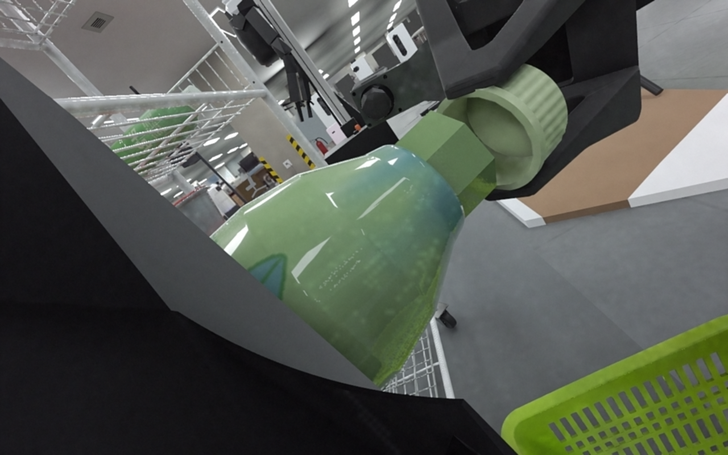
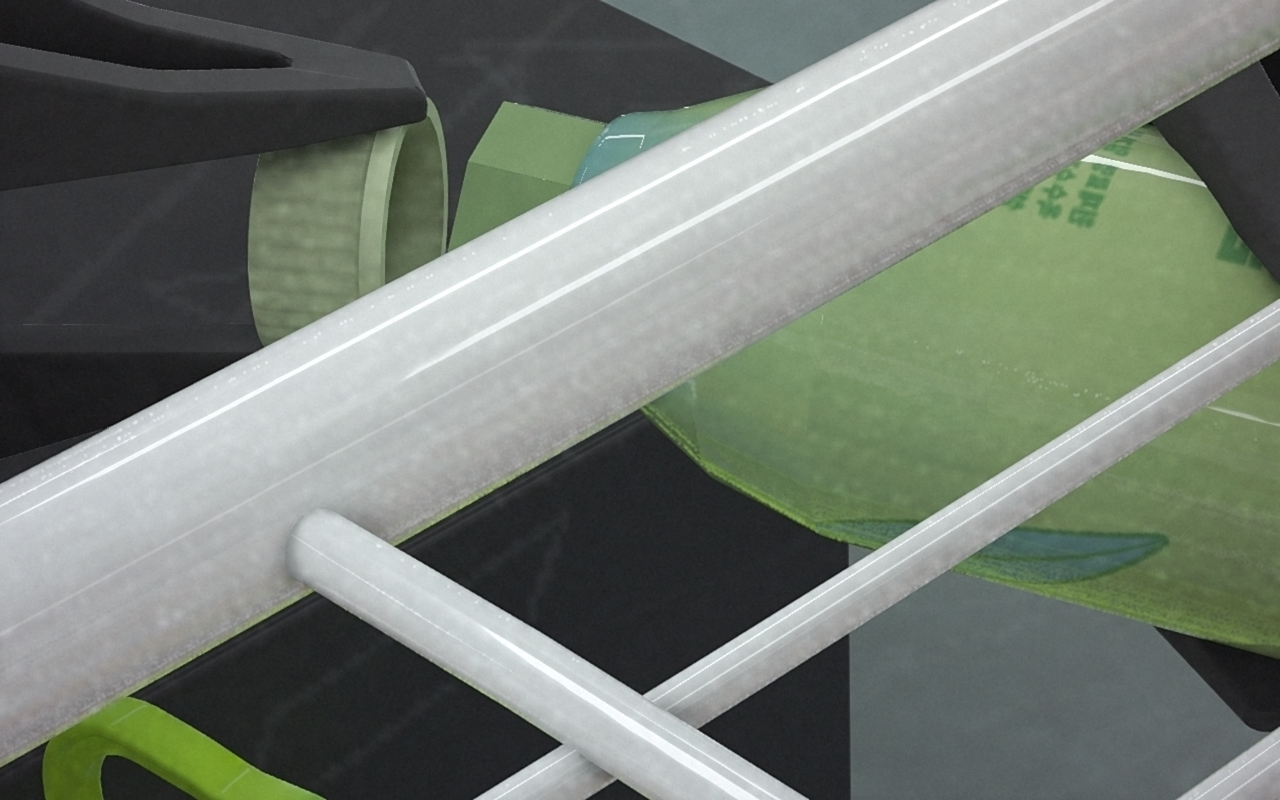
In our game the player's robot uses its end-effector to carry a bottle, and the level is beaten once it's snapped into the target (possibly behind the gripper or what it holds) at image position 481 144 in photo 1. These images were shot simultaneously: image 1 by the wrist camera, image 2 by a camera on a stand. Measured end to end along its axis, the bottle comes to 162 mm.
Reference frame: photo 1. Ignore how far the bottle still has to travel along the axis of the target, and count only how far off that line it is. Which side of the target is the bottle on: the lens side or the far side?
the lens side

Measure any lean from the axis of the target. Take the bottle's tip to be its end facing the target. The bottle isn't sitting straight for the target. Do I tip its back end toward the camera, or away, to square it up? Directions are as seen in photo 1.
Toward

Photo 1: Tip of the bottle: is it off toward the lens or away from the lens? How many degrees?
Toward the lens, 12°

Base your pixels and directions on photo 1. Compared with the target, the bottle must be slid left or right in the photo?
Right
